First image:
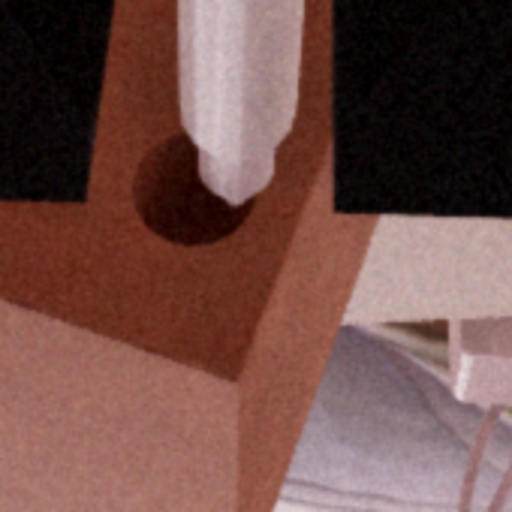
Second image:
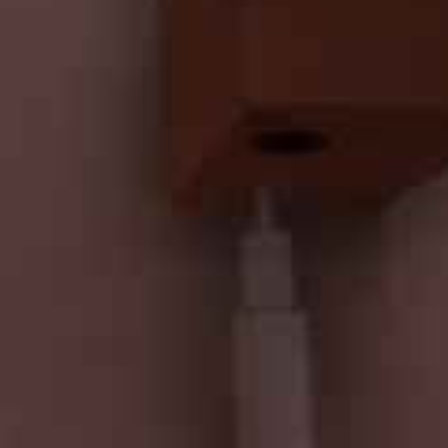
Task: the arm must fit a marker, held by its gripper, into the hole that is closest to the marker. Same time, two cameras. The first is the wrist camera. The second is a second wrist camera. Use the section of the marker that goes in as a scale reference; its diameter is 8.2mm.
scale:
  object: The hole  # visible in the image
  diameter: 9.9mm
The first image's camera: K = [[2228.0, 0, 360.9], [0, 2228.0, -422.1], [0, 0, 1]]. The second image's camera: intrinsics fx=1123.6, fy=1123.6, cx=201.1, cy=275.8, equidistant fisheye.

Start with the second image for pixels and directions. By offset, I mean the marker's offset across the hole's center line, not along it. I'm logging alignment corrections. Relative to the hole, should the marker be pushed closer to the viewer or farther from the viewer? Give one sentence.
It should be pushed farther from the viewer.
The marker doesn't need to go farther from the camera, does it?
Yes, it does.
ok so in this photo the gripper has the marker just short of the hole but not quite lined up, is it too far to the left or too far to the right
too far to the left
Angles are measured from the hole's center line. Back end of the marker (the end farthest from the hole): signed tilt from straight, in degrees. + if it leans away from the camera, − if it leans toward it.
-3°
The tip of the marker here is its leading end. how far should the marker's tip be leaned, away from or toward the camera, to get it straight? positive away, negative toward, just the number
-3°
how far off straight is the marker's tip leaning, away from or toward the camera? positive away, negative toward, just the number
+3°
